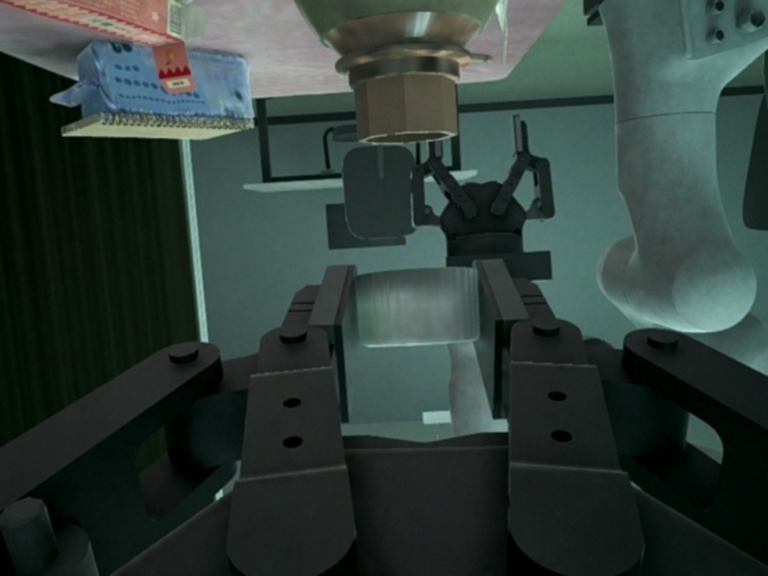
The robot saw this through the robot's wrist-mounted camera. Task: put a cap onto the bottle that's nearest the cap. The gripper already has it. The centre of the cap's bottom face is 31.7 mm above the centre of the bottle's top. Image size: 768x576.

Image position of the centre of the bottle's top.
(407, 138)
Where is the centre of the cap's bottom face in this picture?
(416, 273)
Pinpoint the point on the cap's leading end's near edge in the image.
(416, 268)
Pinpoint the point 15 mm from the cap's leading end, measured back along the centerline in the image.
(419, 337)
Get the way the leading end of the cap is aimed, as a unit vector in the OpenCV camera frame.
[-0.05, -1.00, 0.06]
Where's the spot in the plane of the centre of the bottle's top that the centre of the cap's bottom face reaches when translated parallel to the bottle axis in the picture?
(408, 135)
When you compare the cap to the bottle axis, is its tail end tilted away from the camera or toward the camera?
toward
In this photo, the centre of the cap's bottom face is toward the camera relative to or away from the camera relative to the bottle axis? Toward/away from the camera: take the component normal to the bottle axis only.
toward
